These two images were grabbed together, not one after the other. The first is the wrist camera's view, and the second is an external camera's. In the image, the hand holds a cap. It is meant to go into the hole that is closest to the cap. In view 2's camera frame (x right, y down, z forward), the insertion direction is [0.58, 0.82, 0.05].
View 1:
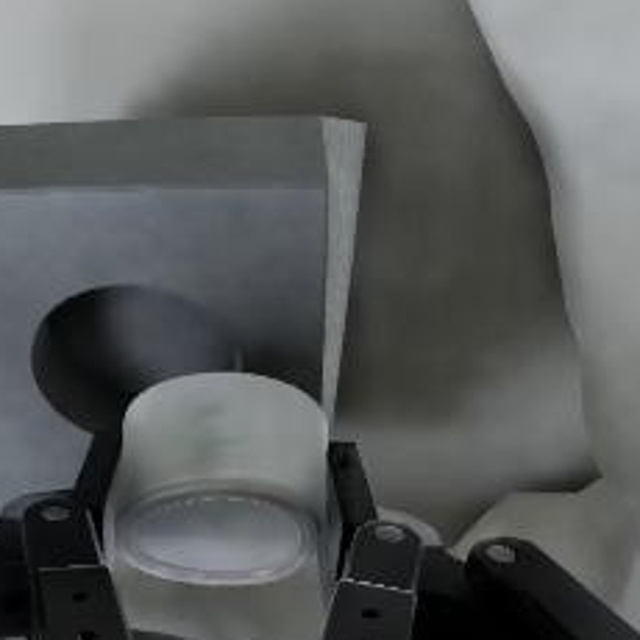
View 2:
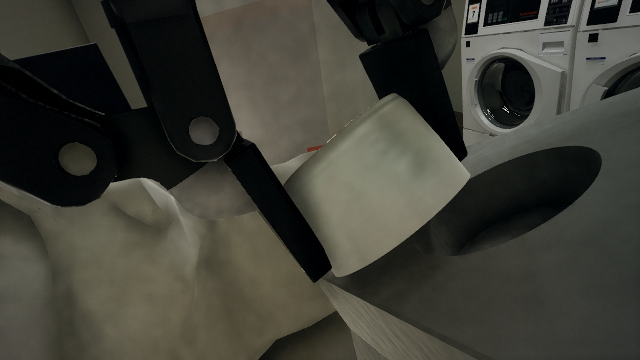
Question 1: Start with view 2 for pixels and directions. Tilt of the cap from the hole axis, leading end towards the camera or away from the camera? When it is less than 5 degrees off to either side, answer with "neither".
Towards
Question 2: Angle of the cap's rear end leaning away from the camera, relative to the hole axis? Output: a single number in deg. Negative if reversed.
8
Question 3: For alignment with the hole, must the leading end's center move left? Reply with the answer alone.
No
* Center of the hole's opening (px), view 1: [136, 371]
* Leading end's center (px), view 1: [225, 434]
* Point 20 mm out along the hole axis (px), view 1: [125, 438]
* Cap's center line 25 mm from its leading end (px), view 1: [221, 535]
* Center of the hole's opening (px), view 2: [490, 198]
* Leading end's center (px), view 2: [398, 226]
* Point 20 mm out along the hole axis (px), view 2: [445, 133]
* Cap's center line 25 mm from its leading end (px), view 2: [341, 154]
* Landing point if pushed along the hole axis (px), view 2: [410, 243]
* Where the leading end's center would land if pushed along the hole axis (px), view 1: [226, 415]
